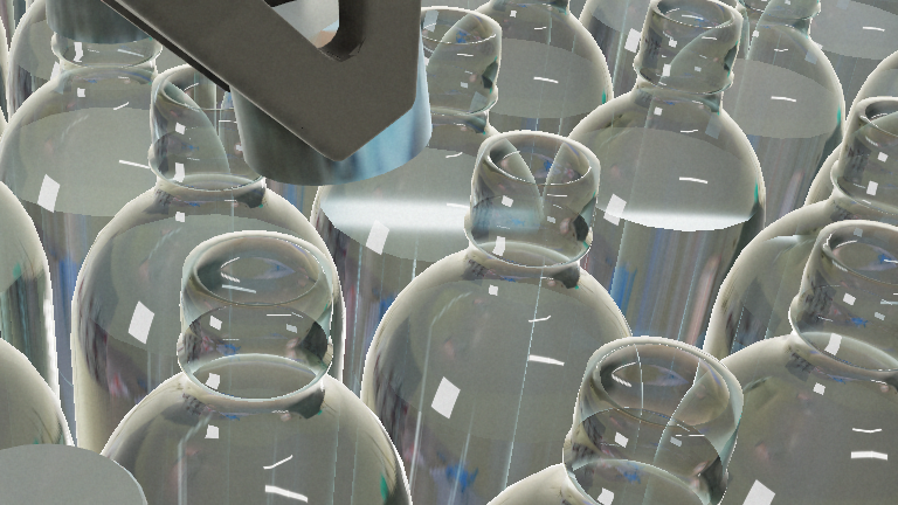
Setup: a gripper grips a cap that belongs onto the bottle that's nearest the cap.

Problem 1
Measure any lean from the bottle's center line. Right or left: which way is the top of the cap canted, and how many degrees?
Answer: Left, 11 degrees
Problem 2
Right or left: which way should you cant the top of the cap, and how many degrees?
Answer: Right, 11 degrees
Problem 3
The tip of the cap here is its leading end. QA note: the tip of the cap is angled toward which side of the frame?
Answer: Right
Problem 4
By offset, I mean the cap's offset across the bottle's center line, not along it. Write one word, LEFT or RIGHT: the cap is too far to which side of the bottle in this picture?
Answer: RIGHT
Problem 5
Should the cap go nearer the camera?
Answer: No
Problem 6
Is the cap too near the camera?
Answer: Yes
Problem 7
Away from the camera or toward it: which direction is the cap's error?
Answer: Toward the camera.
